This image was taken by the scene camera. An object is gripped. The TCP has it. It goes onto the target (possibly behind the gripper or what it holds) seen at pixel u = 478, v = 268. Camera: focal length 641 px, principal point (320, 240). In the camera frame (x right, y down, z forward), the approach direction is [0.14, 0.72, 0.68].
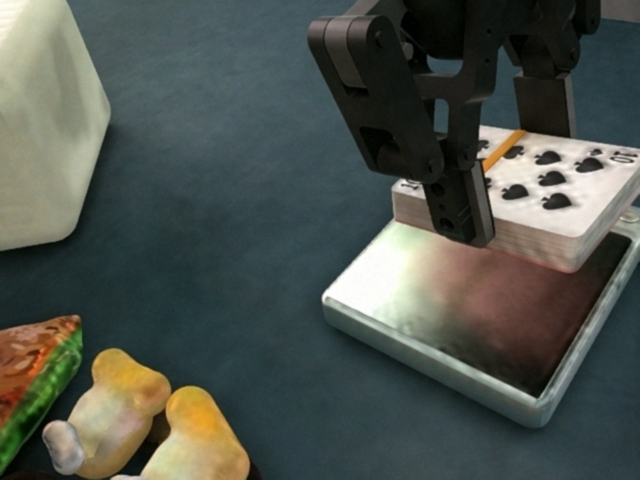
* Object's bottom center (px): (510, 204)
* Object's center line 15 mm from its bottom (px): (506, 175)
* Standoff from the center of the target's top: 23.9 mm
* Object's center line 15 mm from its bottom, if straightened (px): (513, 176)
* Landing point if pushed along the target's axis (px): (507, 245)
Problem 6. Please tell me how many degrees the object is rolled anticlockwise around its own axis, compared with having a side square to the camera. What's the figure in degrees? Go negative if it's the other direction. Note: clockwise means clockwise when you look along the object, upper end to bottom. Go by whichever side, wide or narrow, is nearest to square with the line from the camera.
-36
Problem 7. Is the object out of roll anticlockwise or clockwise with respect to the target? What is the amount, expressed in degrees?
Clockwise, 5°
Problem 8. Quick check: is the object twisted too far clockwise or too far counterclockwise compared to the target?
clockwise
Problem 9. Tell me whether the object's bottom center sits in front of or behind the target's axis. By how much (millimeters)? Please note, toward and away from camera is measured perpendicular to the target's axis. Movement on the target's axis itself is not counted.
Behind, 15.5 mm
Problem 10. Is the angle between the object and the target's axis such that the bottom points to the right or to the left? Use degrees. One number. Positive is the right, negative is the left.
10
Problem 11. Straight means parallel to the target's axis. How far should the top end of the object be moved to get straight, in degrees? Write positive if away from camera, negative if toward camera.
-5°
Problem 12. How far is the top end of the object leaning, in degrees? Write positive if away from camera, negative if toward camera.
+5°
